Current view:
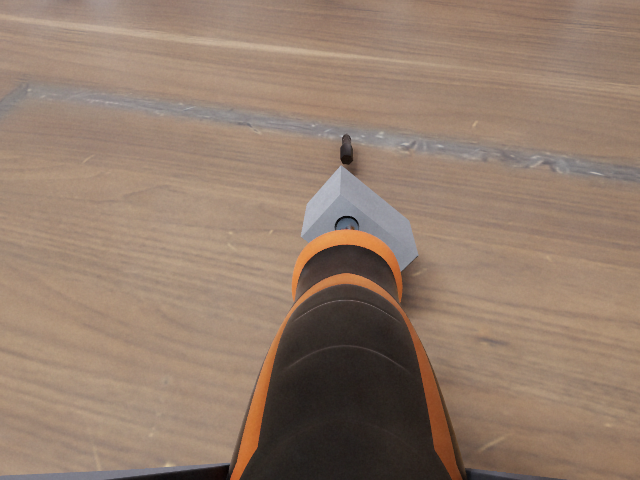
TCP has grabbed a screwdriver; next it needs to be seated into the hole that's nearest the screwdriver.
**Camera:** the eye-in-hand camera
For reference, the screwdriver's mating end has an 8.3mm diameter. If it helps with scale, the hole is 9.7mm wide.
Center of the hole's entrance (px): [346, 227]
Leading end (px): [347, 227]
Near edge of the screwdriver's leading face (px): [347, 217]
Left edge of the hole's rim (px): [334, 227]
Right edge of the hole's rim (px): [359, 227]
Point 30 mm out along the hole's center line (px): [346, 263]
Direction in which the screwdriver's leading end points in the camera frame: [0.05, -0.33, 0.94]
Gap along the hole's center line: 1.1 mm
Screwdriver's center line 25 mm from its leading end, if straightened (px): [347, 257]
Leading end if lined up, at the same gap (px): [346, 228]
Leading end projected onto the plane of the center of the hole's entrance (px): [347, 226]
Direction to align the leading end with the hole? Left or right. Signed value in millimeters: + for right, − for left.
-0.1
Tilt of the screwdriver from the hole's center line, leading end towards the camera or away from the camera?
Away
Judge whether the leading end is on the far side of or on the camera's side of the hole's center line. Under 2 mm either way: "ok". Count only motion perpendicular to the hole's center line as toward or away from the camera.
ok
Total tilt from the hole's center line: 6°
